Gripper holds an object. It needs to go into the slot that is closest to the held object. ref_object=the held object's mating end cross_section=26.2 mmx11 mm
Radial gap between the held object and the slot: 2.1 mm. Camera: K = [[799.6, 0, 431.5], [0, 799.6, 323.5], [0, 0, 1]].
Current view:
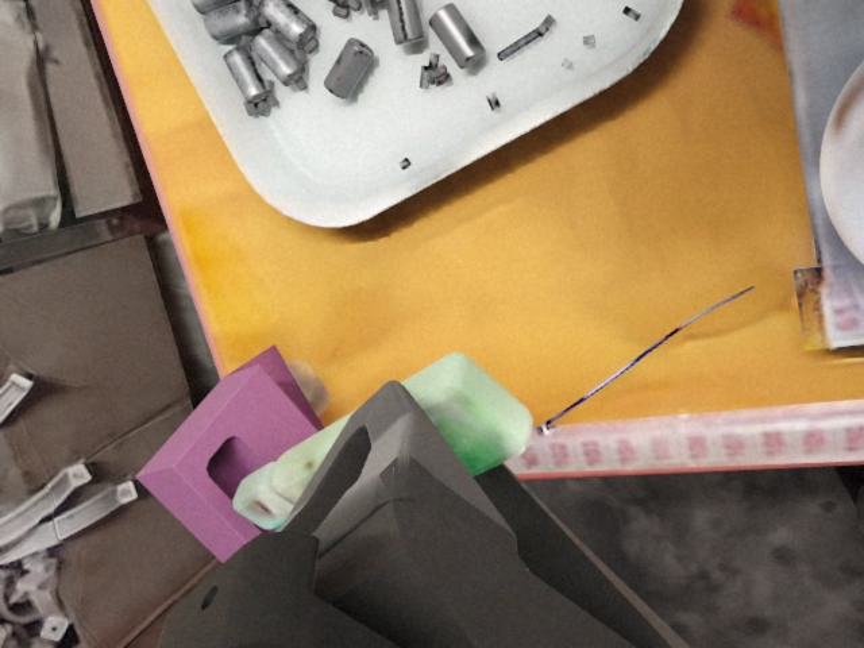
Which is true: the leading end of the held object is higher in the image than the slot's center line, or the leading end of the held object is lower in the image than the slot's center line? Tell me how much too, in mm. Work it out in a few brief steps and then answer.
Leading end at x=269, y=517, slot at x=253, y=487
Gap along the axis ≈ 6.7 mm
Pushed straight in, it lands at x=255, y=519
Its miss has a component of 32.1 px toward the bottom of the picture
Scale that way ≈ 3.65 px/mm
Offset = 32.1 / 3.65 = 8.8 mm
Answer: lower, 8.8 mm
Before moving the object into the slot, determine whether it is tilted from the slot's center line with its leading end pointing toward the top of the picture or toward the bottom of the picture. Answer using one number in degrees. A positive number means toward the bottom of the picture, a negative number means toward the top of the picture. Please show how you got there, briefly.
Leading end at x=269, y=517
50 mm back along its center line: x=390, y=453
If it were straight, that would be at x=396, y=496
The difference has a component of 43.3 px toward the top of the picture
At about 4.36 px/mm, that's 43.3 / 4.36 = 9.9 mm
Its rear end leans asin(9.9 / 50) = 11° that way, so its leading end points toward the bottom of the picture
Answer: +11
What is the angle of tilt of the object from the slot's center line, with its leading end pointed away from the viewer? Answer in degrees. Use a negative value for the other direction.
-2
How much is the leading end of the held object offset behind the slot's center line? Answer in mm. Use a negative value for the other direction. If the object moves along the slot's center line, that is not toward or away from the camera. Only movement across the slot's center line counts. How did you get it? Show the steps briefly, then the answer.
Leading end at x=269, y=517, slot at x=253, y=487
Gap along the axis ≈ 6.7 mm
Pushed straight in, it lands at x=255, y=519
Its miss has a component of 2.5 px toward the viewer
Scale that way ≈ 3.06 px/mm
Offset = 2.5 / 3.06 = 0.8 mm
Answer: -0.8
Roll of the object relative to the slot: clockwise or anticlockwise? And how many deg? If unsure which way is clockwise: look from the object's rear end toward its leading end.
anticlockwise, 9°
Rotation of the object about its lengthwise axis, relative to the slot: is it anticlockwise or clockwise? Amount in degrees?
anticlockwise, 9°
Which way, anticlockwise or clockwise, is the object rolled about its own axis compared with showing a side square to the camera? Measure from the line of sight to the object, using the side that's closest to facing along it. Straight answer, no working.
anticlockwise
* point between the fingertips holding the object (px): x=425, y=434
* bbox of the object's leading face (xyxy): [229, 481, 308, 552]
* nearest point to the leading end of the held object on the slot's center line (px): x=267, y=484
